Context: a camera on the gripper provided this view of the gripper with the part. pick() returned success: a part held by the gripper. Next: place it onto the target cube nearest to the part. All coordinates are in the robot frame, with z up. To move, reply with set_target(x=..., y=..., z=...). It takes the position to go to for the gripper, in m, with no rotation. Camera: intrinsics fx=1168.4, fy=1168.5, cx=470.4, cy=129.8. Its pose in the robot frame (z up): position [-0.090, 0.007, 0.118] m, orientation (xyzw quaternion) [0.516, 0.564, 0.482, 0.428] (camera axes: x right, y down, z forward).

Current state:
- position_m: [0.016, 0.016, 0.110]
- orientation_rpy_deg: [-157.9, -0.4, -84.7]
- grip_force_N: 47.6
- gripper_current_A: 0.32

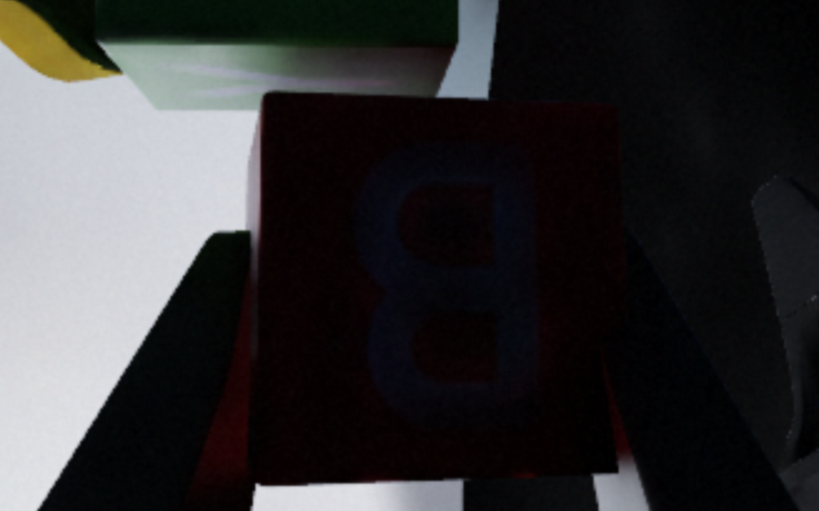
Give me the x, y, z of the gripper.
[0.016, 0.016, 0.110]
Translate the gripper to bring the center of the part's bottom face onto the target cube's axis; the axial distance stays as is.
set_target(x=0.017, y=0.004, z=0.110)
